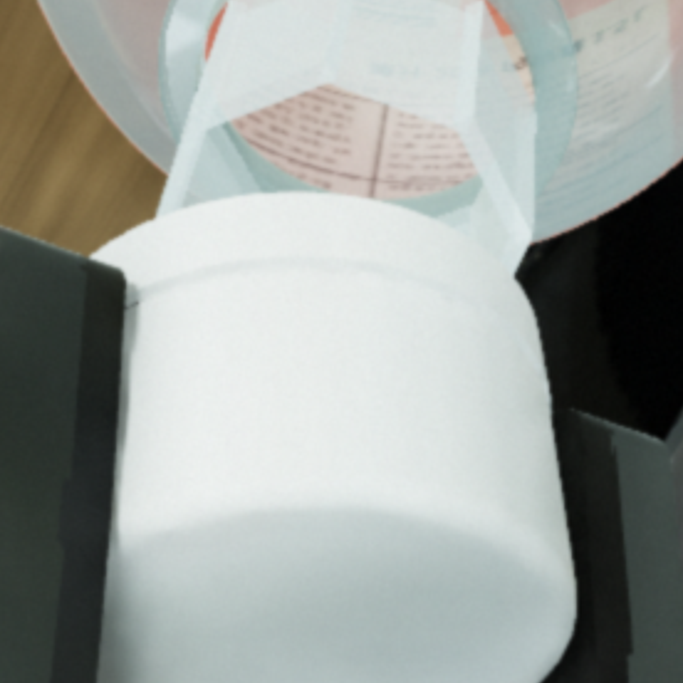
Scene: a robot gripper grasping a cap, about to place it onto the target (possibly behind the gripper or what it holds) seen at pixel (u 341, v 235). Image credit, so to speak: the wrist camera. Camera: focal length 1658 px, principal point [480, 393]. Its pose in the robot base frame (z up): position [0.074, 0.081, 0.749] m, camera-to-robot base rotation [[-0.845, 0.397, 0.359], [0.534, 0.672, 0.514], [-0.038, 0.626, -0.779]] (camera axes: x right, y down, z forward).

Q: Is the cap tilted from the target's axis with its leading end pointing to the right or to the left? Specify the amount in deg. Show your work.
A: Leading end at [291, 368]
20 mm back along its center line: [301, 647]
If it were straight, that would be at [244, 601]
The difference has a component of 66.3 px to the right
At about 18.7 px/mm, that's 66.3 / 18.7 = 3.5 mm
Its tail end leans asin(3.5 / 20) = 10° that way, so its leading end points to the left
Final answer: 10 degrees left
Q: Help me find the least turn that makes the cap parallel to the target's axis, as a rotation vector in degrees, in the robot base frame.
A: [14, 0, 0]
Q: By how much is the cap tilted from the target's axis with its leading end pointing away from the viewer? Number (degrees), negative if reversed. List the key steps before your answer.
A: If it were straight, the cap would be seen about 39° from end-on
It's seen about 50° from end-on
Its tail end leans 50 - 39 = 11° away from the viewer, so its leading end points toward the viewer
Final answer: -11
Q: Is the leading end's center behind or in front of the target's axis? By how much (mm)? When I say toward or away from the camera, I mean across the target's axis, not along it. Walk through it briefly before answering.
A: Leading end at [291, 368], target at [341, 235]
Gap along the axis ≈ 12.7 mm
Pushed straight on, it lands at [315, 253]
Its miss has a component of 22.9 px away from the viewer
Scale that way ≈ 12.18 px/mm
Offset = 22.9 / 12.18 = 1.9 mm
Final answer: 1.9 mm behind
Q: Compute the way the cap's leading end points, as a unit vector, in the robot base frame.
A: [0.00, -0.25, -0.97]
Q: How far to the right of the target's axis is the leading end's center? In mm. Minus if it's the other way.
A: -1.5
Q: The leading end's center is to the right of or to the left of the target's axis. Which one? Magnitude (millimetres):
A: 1.5 mm left
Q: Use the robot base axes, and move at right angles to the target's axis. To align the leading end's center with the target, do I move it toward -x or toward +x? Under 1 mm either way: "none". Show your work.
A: Move to the right ≈ 1.5 mm, along [-0.71, 0.70, 0.00]
Move away from the viewer ≈ -1.9 mm, along [0.70, 0.71, 0.00]
x: 1.5 × -0.71 + -1.9 × 0.7 = -2.4 mm
Final answer: -x
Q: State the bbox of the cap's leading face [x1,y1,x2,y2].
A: [35, 186, 539, 512]
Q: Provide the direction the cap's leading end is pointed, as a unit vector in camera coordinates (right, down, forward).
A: [-0.10, -0.77, 0.63]
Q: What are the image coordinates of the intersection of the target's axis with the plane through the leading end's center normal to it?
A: [319, 349]
